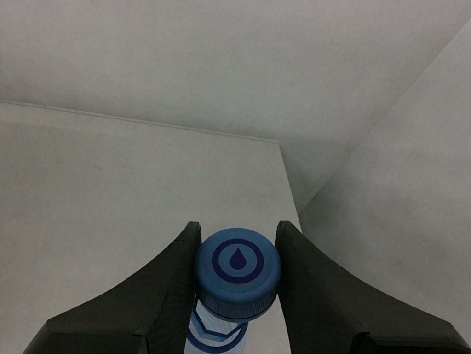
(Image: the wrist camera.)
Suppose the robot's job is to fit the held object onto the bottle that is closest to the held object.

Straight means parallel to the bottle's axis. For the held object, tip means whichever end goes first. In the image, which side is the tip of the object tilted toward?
Right
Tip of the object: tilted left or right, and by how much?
Right by 14°
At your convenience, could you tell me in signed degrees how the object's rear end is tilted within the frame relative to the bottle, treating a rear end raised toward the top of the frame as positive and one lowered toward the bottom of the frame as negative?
+11°
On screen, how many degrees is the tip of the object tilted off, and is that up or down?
11°, down
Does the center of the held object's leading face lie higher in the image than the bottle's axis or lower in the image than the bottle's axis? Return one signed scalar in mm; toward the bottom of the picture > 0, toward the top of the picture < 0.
-3
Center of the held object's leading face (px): [236, 280]
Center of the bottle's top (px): [221, 305]
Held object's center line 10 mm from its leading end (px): [237, 265]
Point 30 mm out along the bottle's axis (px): [241, 282]
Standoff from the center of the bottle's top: 23 mm
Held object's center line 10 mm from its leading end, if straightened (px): [244, 270]
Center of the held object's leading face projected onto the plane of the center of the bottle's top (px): [222, 297]
